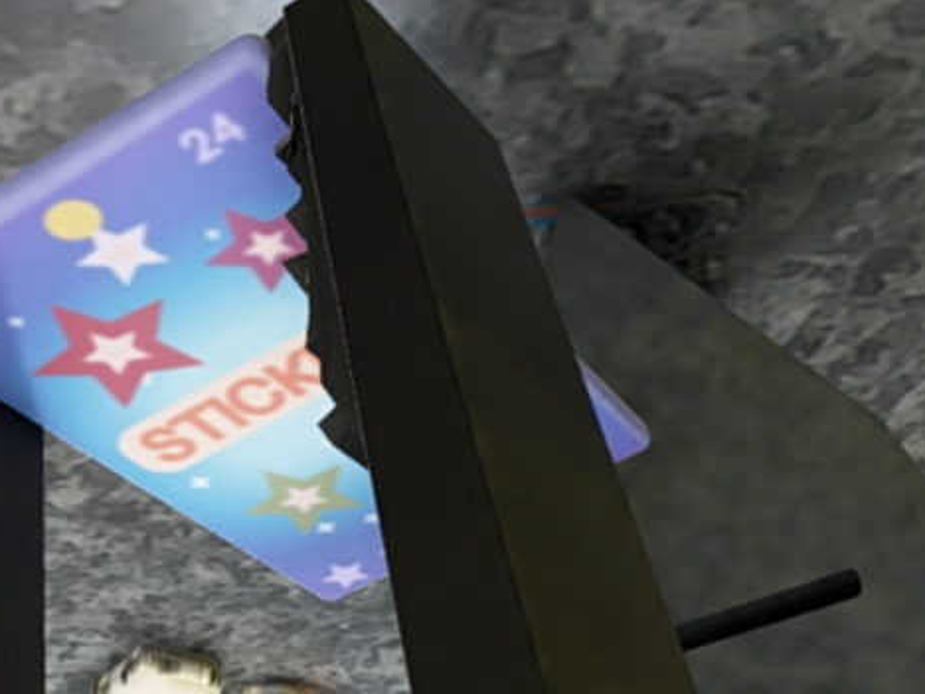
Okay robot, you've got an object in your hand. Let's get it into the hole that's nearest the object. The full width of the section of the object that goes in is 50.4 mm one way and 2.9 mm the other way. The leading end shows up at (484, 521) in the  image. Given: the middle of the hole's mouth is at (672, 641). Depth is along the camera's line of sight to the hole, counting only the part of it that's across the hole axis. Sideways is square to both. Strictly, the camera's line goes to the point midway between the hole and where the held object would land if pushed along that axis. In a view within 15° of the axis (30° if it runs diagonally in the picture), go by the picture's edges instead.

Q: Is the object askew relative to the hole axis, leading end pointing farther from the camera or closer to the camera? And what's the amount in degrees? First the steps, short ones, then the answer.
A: If it were straight, the object would be seen about 37° from end-on
It's seen about 38° from end-on
Its rear end leans 38 - 37 = 1° farther from the camera, so its leading end points closer to the camera
=> Closer, 1 deg
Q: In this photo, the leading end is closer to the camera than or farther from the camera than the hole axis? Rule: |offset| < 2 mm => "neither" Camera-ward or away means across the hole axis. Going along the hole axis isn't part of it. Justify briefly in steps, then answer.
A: Leading end at (484, 521), hole at (672, 641)
Gap along the axis ≈ 26.4 mm
Pushed straight in, it lands at (578, 596)
Its miss has a component of 102.6 px farther from the camera
Scale that way ≈ 6.73 px/mm
Offset = 102.6 / 6.73 = 15.2 mm
=> Farther
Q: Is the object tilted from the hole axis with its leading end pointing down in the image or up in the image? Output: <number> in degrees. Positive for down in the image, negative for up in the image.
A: 0
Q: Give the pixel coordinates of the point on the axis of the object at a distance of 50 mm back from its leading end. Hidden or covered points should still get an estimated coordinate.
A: (252, 342)
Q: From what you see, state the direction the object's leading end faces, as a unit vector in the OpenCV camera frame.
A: [0.58, 0.54, 0.61]
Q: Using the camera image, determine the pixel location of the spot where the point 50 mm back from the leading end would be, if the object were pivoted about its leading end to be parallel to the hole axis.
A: (257, 341)
